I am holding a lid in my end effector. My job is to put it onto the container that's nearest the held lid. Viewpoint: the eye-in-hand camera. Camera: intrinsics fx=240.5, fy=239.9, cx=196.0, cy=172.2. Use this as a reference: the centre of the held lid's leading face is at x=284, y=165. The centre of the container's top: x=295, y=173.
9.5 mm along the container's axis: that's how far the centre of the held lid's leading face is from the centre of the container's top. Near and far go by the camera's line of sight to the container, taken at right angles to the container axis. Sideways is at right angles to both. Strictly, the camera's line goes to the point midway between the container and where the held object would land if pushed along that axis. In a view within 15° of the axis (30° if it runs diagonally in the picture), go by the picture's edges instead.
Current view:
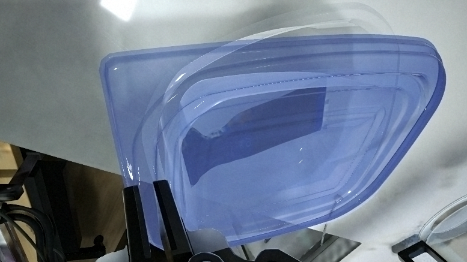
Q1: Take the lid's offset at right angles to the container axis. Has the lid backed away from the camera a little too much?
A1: No
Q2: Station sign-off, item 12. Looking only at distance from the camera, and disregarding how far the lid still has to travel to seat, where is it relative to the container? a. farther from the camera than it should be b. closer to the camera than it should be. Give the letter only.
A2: b
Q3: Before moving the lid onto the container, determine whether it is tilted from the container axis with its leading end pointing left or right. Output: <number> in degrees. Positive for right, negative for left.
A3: -0.7
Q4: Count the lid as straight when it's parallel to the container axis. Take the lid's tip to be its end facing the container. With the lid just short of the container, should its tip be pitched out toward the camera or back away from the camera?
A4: Back away from the camera
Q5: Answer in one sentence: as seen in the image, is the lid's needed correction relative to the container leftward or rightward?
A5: Its needed correction is rightward.
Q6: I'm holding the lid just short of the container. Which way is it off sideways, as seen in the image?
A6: Left.
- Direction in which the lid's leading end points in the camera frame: [-0.28, -0.63, 0.72]
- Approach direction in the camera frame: [-0.21, -0.59, 0.78]
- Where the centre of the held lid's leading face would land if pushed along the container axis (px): x=276, y=156
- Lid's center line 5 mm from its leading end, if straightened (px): x=289, y=171
